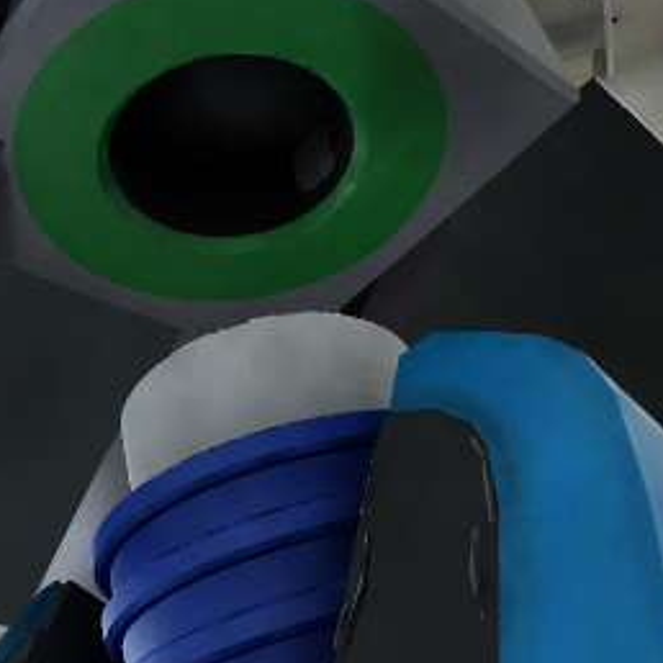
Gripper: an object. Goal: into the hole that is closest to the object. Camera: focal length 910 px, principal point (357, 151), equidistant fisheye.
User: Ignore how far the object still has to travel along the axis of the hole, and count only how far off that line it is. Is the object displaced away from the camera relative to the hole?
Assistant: Yes
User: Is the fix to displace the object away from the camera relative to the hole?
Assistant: No
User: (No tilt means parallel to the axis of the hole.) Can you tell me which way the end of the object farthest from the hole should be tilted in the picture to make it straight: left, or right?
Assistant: Left
